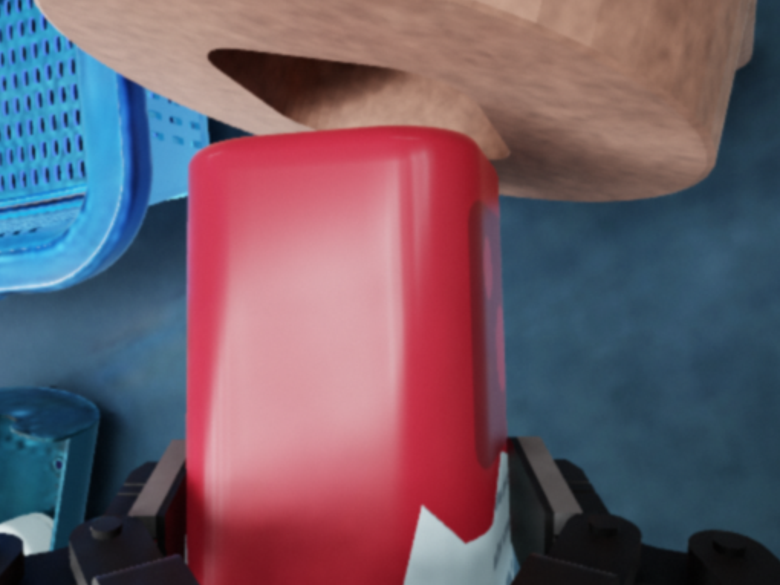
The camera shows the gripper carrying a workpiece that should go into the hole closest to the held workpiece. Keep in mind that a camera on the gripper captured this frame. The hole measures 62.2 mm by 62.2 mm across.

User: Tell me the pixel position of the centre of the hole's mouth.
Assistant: (364, 109)
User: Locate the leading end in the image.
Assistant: (351, 154)
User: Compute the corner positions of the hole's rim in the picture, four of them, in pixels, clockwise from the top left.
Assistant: (179, 41), (458, 76), (521, 167), (303, 130)
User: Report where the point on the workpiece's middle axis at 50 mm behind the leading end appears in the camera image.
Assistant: (355, 382)
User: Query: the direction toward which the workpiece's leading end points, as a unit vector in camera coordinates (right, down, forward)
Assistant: [-0.02, -0.99, 0.11]
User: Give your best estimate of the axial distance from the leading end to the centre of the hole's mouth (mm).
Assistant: 11.8 mm
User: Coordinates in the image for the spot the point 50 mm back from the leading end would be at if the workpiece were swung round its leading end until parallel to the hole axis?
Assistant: (292, 374)
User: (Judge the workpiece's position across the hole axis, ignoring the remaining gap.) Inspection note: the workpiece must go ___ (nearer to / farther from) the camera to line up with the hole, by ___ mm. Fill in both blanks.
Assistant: Farther from, 4.1 mm
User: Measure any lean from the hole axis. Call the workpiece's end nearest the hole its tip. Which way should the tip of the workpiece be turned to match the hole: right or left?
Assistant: Right
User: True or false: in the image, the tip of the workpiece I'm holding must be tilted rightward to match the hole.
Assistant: True
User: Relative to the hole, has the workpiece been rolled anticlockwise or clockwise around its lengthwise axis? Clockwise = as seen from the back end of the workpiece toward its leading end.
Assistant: Clockwise
